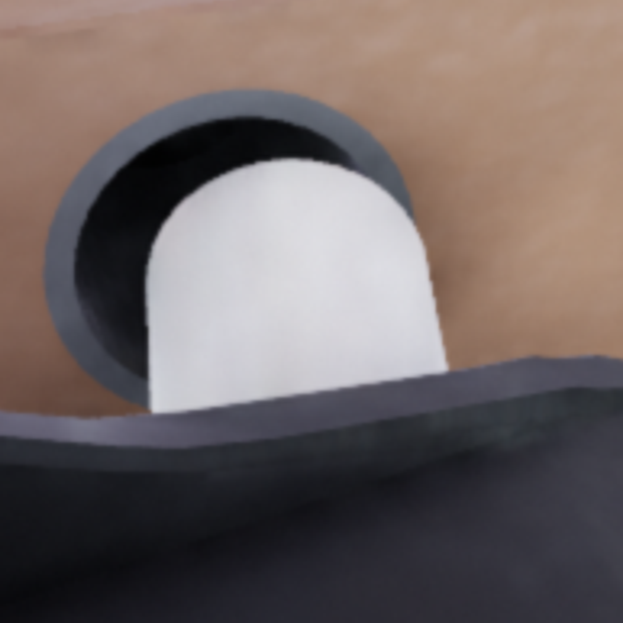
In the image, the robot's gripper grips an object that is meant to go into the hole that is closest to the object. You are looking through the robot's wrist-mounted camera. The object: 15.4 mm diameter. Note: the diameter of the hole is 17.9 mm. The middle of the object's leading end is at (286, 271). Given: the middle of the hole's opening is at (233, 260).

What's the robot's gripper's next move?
Tilt the object's tail end 9.8° to the right, pivoting on its leading end. Move the object 2.5 mm to the left. Then push it straight in.
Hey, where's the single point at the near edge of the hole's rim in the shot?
(176, 131)
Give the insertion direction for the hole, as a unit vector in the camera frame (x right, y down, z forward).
[-0.29, -0.57, 0.77]
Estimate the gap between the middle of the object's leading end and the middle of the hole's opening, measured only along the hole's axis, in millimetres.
3.1
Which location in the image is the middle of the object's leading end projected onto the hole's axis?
(244, 289)
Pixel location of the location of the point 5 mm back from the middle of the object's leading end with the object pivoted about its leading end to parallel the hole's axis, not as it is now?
(307, 318)
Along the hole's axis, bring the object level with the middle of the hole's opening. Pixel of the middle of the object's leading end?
(274, 243)
